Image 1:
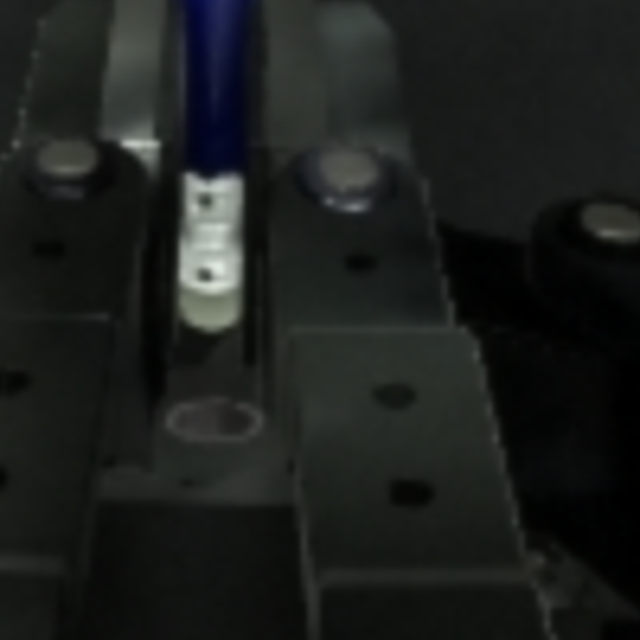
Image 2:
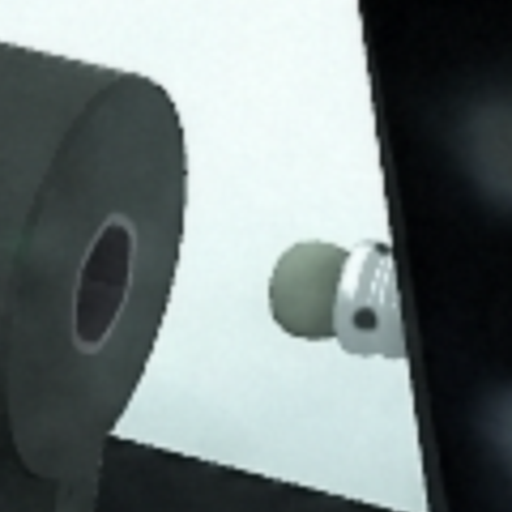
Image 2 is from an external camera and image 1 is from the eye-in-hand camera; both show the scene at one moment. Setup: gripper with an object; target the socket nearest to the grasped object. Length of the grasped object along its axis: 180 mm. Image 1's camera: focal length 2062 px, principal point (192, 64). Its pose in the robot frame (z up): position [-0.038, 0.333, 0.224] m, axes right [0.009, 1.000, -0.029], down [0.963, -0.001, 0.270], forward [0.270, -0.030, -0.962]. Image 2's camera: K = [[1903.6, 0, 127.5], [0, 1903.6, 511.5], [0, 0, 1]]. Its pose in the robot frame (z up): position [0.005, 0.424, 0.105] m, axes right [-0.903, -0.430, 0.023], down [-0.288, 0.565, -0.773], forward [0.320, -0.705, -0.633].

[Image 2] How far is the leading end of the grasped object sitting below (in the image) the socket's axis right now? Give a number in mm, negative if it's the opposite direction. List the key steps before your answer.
Leading end at (272, 284), socket at (103, 284)
Gap along the axis ≈ 11.6 mm
Pushed straight in, it lands at (105, 239)
Its miss has a component of 43.9 px up in the image
Scale that way ≈ 15.54 px/mm
Offset = 43.9 / 15.54 = 2.8 mm
Answer: -2.8
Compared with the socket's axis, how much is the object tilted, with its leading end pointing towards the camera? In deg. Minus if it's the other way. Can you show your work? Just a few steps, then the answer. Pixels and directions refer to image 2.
Leading end at (272, 284)
10 mm back along its center line: (425, 306)
If it were straight, that would be at (425, 325)
The difference has a component of 3.4 px towards the camera
At about 3.42 px/mm, that's 3.4 / 3.42 = 1.0 mm
Its rear end leans asin(1.0 / 10) = 6° that way, so its leading end points away from the camera
Answer: -6
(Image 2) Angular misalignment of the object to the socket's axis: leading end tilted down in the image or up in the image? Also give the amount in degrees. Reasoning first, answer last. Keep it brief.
Leading end at (272, 284)
10 mm back along its center line: (425, 306)
If it were straight, that would be at (425, 325)
The difference has a component of 17.7 px up in the image
At about 16.71 px/mm, that's 17.7 / 16.71 = 1.1 mm
Its rear end leans asin(1.1 / 10) = 6° that way, so its leading end points down in the image
Answer: down, 6 degrees
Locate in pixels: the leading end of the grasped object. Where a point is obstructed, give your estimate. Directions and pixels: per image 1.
(211, 324)
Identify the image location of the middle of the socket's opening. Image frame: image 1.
(214, 420)
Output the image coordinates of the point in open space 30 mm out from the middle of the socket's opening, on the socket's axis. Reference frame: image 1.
(212, 130)
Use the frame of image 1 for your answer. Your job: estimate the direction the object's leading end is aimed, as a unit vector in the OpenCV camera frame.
[-0.01, 0.91, 0.41]
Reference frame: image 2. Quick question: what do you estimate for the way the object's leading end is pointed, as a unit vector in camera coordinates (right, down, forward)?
[-0.89, -0.19, 0.42]
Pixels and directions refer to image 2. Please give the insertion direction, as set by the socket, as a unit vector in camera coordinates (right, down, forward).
[-0.90, -0.29, 0.32]
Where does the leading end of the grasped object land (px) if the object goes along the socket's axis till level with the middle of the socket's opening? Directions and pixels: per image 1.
(211, 435)
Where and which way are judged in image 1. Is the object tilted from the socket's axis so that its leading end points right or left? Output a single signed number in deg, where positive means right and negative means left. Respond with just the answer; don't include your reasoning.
-1
